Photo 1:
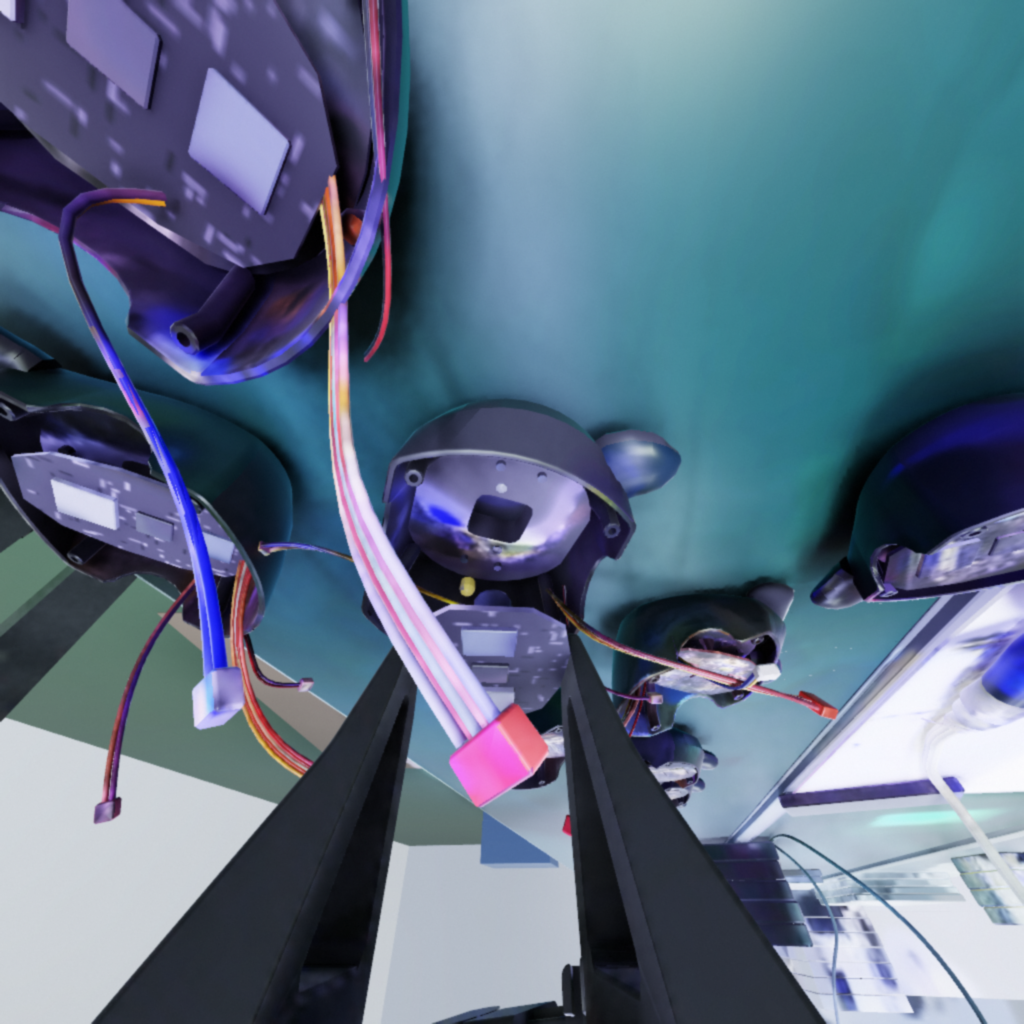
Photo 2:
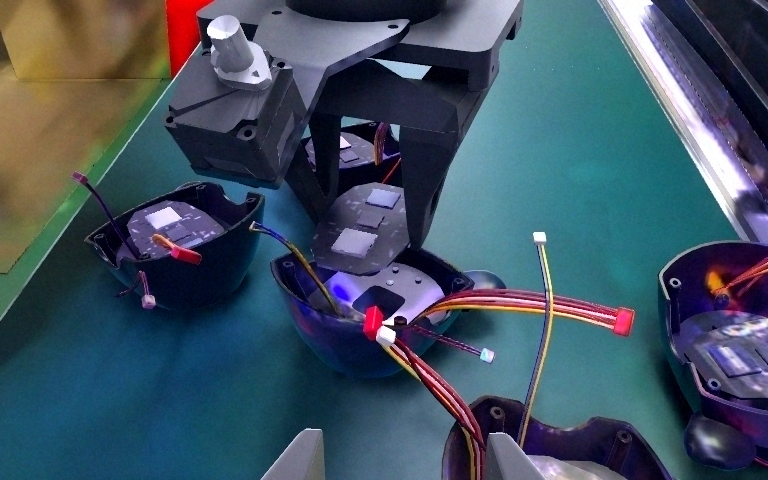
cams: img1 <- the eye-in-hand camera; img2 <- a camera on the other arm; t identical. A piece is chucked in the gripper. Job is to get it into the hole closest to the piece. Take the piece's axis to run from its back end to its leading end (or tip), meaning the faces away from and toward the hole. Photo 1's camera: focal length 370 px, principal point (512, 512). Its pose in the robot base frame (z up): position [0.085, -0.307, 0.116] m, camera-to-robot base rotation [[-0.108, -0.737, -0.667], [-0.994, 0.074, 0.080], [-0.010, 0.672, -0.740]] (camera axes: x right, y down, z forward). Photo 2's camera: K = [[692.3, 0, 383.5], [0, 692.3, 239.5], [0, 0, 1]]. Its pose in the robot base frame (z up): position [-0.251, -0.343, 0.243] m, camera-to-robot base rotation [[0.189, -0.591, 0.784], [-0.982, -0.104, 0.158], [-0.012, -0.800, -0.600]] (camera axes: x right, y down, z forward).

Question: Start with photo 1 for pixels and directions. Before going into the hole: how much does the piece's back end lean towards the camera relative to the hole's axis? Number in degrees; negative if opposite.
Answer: -0.4

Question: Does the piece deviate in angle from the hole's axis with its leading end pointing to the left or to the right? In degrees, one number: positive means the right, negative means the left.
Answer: -0.8

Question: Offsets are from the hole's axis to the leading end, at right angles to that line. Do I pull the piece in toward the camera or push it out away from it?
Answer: Pull it in toward the camera, 9.0 mm.

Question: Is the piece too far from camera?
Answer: Yes
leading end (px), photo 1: (492, 598)
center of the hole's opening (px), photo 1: (499, 520)
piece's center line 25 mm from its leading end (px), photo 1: (489, 675)
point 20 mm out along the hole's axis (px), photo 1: (497, 562)
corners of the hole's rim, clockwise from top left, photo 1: (479, 491), (536, 507), (516, 545), (464, 532)
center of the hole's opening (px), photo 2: (378, 302)
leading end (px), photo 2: (368, 269)
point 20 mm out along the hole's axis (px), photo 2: (377, 270)
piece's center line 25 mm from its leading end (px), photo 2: (367, 224)
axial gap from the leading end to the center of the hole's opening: 27.7 mm
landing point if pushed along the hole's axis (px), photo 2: (370, 314)
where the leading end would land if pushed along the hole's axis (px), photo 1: (496, 537)

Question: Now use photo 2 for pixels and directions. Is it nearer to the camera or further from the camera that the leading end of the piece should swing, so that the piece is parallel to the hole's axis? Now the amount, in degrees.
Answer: nearer, 0.6°

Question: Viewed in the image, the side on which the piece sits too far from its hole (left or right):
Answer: Left

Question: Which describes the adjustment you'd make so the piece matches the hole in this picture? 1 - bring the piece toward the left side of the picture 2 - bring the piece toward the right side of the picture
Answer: 2
